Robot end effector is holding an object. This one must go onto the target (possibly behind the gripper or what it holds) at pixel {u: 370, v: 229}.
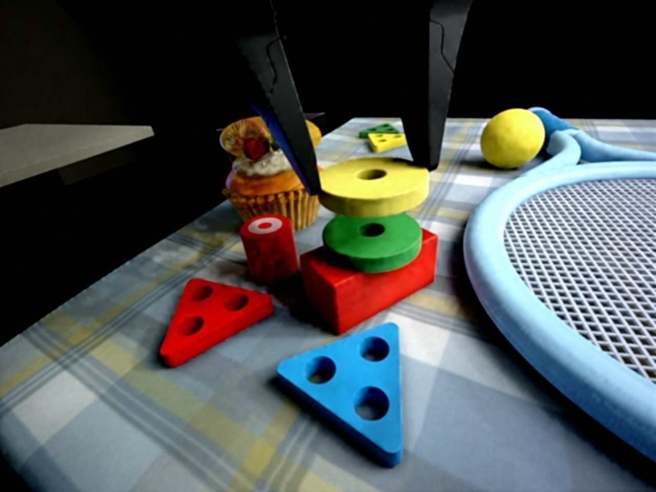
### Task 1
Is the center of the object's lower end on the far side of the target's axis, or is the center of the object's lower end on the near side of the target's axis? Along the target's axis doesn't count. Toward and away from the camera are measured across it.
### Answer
Near side
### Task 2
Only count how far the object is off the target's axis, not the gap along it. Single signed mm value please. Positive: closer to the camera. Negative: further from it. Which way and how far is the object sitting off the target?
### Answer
3.1
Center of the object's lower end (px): [371, 192]
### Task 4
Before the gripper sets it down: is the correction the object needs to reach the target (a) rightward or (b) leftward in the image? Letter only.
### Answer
b
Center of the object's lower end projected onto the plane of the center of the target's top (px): [372, 232]
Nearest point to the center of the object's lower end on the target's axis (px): [369, 189]
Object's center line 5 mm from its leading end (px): [370, 180]
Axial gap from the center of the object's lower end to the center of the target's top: 19.0 mm
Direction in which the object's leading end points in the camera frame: [0.10, 0.84, 0.54]
